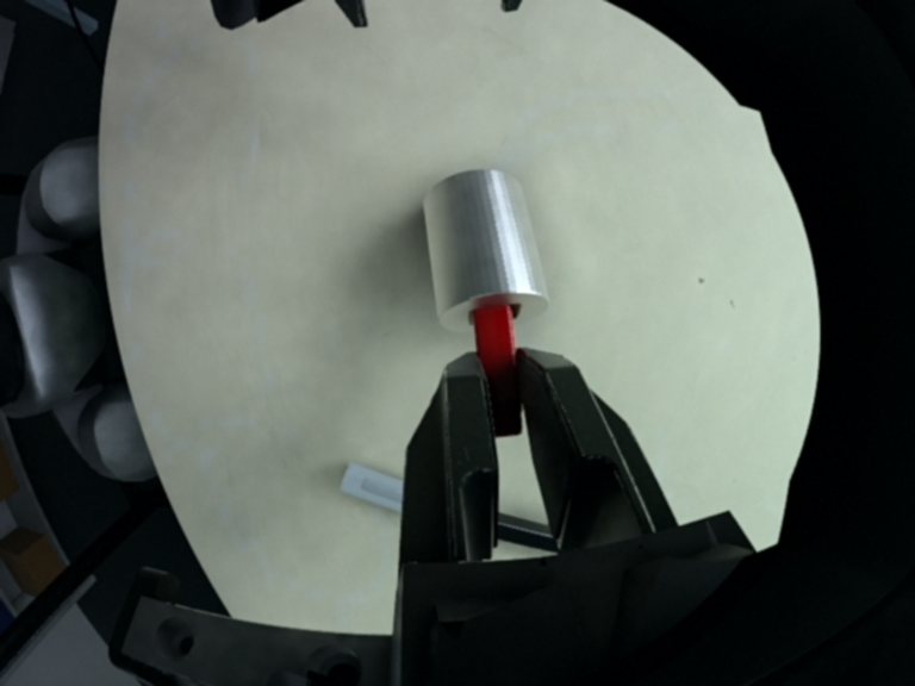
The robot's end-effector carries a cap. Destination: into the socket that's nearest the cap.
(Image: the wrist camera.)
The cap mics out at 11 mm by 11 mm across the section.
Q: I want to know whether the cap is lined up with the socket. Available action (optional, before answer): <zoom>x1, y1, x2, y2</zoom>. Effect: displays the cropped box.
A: <zoom>400, 280, 630, 510</zoom>
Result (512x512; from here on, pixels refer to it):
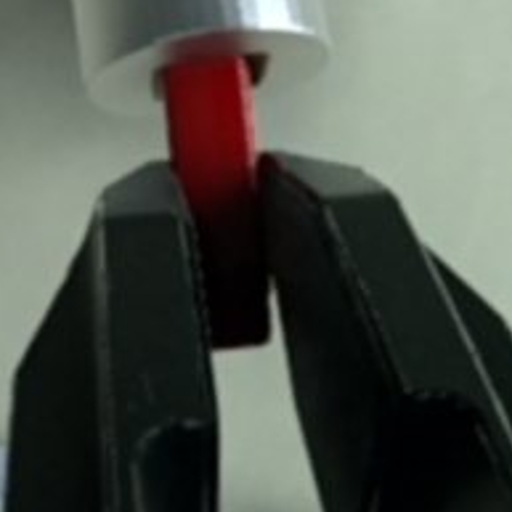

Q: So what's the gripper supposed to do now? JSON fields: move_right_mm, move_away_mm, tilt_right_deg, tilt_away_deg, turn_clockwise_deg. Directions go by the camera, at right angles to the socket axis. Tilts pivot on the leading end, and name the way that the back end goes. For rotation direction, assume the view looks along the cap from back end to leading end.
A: {"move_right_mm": 0.4, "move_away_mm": 5.0, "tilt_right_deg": 4, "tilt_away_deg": 0, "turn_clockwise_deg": 8}

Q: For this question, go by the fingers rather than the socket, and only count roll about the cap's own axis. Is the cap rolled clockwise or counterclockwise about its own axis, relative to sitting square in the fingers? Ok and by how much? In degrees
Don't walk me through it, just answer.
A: 10 deg counterclockwise

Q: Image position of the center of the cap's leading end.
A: [205, 73]

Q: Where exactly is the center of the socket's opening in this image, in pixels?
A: [209, 77]

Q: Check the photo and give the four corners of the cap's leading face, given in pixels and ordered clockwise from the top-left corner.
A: [157, 65], [245, 53], [250, 81], [169, 92]

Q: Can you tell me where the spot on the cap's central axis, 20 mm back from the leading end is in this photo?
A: [221, 227]

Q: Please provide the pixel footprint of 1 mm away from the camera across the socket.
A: 2.4

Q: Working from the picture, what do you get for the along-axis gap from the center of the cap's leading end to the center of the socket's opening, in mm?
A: 1.0

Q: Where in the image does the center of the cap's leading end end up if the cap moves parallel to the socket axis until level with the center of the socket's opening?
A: [204, 66]

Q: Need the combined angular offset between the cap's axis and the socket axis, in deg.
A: 4
